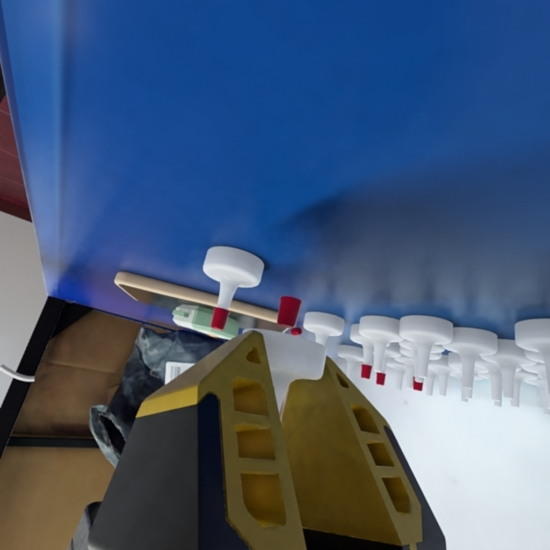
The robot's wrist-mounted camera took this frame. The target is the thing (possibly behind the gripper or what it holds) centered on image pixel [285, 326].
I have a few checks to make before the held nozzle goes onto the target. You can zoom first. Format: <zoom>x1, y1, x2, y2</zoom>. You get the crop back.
<zoom>240, 300, 370, 430</zoom>
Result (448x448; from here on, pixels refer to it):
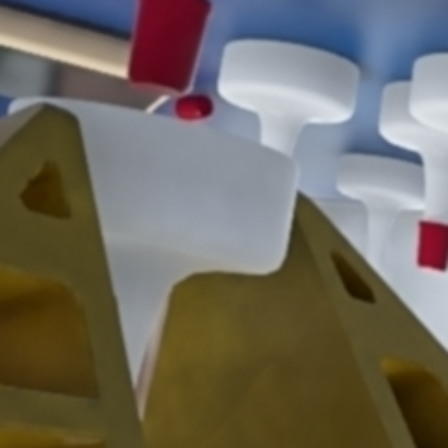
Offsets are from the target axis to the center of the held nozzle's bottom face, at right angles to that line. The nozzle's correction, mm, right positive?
-1 mm
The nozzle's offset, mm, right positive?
1 mm
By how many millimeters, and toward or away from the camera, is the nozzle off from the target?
4 mm away from the camera.
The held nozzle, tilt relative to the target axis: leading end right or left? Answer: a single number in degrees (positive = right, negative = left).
0
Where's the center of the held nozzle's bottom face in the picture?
[153, 136]
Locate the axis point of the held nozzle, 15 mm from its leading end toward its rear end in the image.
[124, 277]
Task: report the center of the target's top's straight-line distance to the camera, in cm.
12.3 cm
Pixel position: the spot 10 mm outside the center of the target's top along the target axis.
[138, 183]
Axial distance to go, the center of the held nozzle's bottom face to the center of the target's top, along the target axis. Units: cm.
0.4 cm
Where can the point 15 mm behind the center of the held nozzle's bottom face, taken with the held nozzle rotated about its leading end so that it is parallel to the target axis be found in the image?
[125, 277]
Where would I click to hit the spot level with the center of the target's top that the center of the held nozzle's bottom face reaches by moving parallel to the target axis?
[161, 97]
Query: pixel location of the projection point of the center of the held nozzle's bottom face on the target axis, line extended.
[149, 130]
